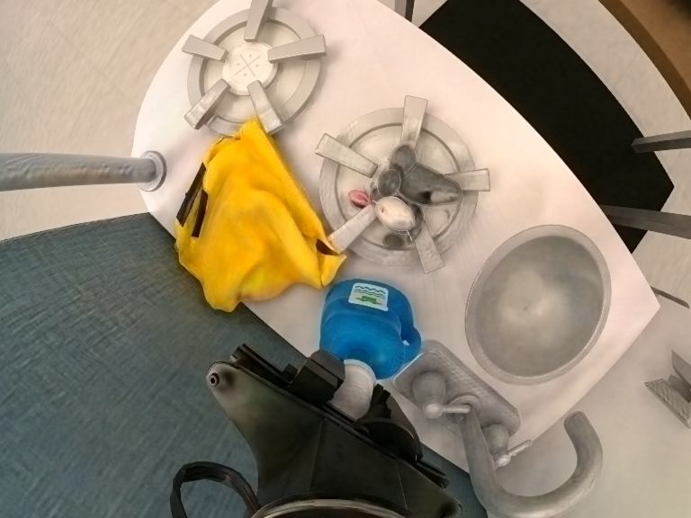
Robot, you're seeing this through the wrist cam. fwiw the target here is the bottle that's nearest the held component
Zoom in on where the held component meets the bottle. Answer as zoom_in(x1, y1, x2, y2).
zoom_in(290, 330, 400, 440)
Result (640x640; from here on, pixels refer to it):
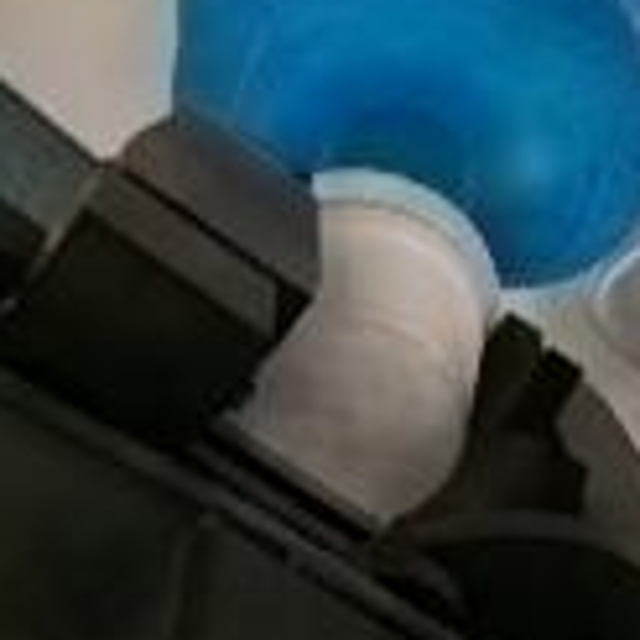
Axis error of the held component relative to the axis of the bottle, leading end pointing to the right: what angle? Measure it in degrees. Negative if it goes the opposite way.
-2
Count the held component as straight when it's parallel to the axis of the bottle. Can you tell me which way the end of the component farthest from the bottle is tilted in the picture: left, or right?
Right
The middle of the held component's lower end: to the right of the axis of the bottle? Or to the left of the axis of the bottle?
Left
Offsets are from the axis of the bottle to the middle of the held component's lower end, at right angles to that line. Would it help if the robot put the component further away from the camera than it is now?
Yes
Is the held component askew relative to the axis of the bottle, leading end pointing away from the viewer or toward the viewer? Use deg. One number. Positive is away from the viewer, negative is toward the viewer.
+9
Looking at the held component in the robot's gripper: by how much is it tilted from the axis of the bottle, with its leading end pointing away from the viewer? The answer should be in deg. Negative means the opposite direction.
+9
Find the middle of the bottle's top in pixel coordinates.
(386, 233)
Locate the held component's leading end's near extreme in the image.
(378, 168)
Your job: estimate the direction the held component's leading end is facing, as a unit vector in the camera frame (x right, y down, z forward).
[0.06, -0.05, 1.00]
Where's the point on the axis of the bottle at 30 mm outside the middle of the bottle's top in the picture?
(354, 414)
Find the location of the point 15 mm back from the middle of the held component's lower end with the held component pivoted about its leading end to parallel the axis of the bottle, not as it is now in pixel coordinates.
(336, 396)
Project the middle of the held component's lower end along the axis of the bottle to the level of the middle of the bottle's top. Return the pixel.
(373, 203)
